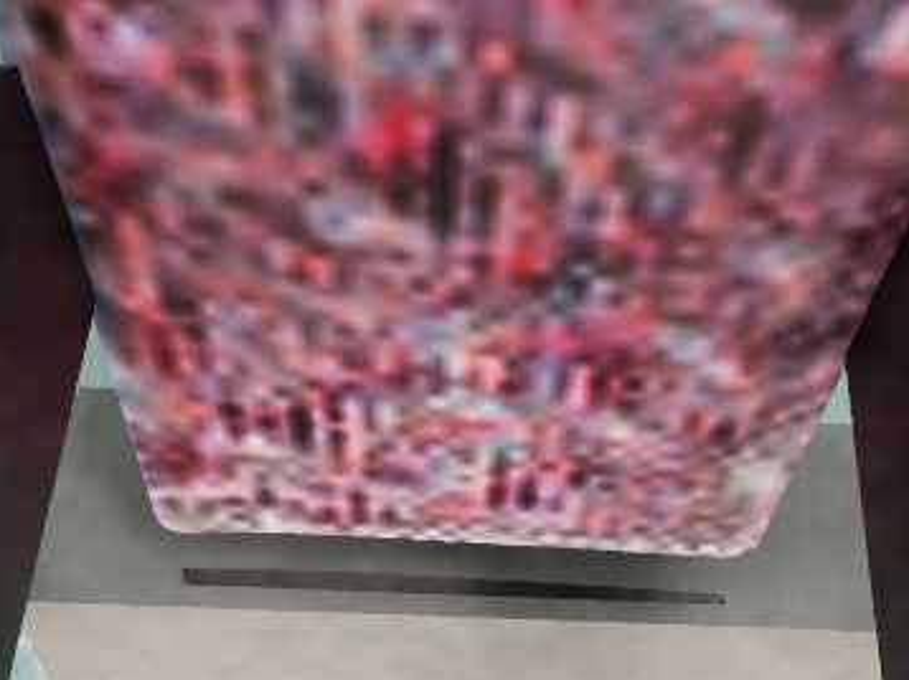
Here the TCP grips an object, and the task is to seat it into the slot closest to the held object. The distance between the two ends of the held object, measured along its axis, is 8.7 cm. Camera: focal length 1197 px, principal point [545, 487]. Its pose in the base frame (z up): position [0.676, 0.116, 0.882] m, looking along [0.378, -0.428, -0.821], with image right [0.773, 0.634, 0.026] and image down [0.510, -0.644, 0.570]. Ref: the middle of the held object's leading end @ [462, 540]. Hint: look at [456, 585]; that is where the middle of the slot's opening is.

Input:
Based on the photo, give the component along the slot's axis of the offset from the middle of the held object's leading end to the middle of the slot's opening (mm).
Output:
12.2 mm
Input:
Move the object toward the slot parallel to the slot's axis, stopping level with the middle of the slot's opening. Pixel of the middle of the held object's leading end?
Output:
[458, 607]
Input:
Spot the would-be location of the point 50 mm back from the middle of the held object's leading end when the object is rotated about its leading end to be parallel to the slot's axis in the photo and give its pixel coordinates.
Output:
[487, 88]
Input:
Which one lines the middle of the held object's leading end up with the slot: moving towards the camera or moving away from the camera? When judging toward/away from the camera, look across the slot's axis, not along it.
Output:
away
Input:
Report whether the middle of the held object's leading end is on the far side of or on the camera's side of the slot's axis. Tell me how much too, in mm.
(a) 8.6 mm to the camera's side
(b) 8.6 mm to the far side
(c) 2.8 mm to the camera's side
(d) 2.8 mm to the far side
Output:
c
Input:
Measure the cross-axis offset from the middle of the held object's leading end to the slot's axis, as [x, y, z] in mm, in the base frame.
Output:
[-0.8, 0.5, -2.7]
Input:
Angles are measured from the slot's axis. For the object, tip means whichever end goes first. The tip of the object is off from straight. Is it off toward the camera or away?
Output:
away
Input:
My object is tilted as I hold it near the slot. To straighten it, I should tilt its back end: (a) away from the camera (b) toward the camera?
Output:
a
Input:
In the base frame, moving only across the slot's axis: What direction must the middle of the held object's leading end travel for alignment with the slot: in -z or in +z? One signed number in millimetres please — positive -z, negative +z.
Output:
2.7
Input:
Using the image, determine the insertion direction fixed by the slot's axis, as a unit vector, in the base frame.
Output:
[0.54, -0.79, -0.30]
